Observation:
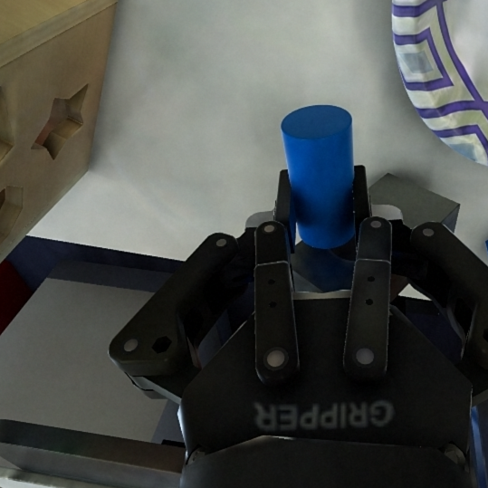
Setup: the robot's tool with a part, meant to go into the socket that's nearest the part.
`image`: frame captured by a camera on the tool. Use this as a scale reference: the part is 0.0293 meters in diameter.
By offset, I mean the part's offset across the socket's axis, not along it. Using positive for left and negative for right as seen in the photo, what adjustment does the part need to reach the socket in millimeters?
-14.8 mm
